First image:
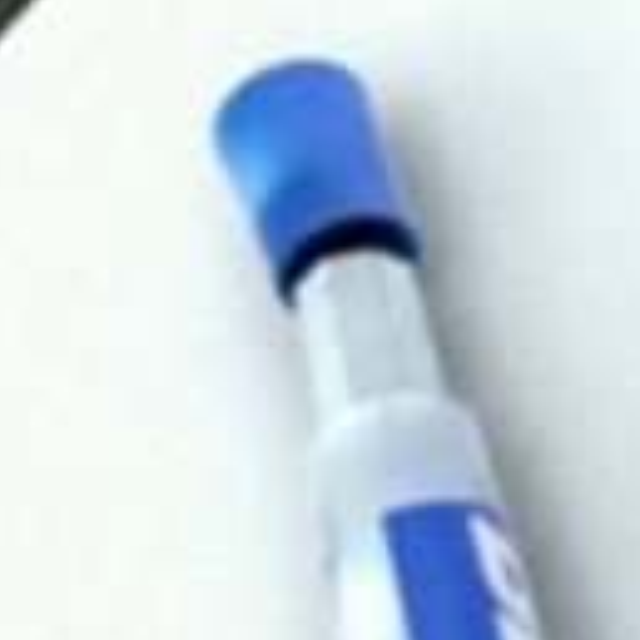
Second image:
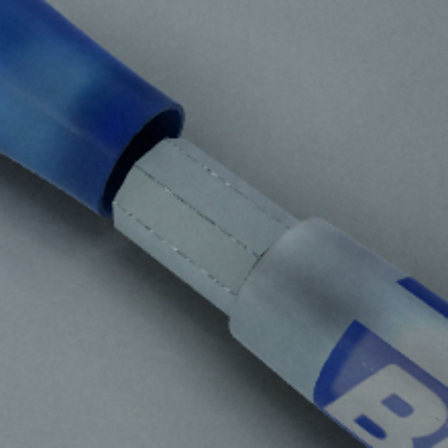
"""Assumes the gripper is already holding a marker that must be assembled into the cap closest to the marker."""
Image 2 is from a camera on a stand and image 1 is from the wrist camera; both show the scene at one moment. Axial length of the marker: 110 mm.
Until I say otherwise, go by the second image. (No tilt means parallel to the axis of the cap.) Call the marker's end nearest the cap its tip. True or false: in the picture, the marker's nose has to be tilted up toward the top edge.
False
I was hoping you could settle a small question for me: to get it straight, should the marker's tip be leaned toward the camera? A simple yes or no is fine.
Yes
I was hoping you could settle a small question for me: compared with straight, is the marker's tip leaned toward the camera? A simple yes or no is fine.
No
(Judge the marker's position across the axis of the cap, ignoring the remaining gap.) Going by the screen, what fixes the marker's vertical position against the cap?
Bring it higher
